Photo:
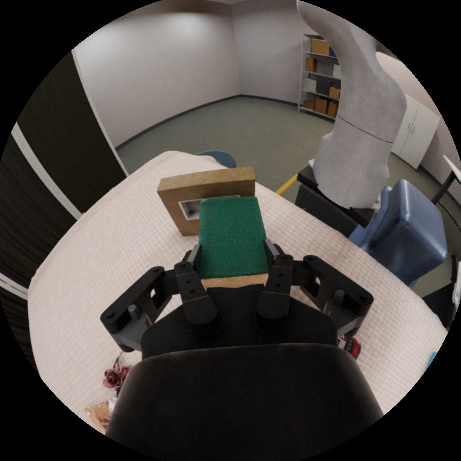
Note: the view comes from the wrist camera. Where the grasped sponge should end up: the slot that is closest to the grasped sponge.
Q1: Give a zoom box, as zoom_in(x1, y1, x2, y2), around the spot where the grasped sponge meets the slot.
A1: zoom_in(130, 140, 300, 310)
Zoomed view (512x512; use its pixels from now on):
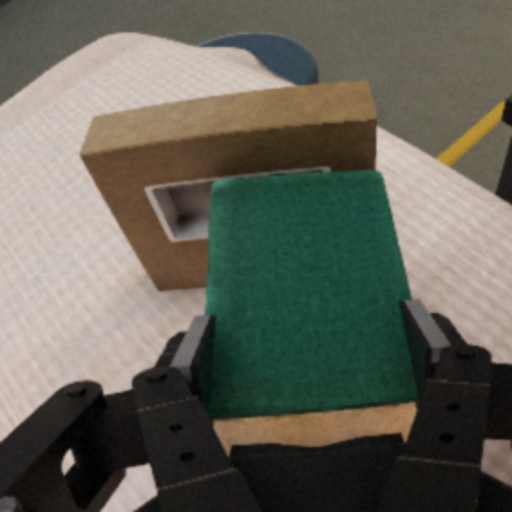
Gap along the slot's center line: 3.5 mm
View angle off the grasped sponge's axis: 41 degrees

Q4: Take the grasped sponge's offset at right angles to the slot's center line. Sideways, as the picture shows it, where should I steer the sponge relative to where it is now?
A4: Further left

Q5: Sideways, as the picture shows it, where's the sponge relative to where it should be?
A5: Too far right
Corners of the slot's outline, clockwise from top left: (151, 188), (323, 169), (327, 224), (174, 239)

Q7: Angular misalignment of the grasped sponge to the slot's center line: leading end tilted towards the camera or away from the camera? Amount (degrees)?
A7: 7 degrees away

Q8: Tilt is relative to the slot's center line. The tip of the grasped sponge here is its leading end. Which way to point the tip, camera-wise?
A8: Toward the camera.
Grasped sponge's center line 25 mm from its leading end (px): (301, 245)

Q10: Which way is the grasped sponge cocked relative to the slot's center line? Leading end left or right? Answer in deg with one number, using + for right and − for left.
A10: 0
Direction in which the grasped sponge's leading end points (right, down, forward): [-0.05, -0.76, 0.65]
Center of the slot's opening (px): (242, 206)
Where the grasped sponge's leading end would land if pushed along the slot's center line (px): (298, 194)
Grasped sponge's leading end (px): (298, 201)

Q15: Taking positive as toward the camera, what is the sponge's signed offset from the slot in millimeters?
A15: +7.2 mm

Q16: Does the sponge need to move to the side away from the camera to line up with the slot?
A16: Yes

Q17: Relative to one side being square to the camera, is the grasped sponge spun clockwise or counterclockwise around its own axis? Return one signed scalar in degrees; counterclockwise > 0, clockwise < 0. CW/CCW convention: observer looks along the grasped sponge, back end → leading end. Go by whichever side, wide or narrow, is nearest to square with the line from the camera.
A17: 0
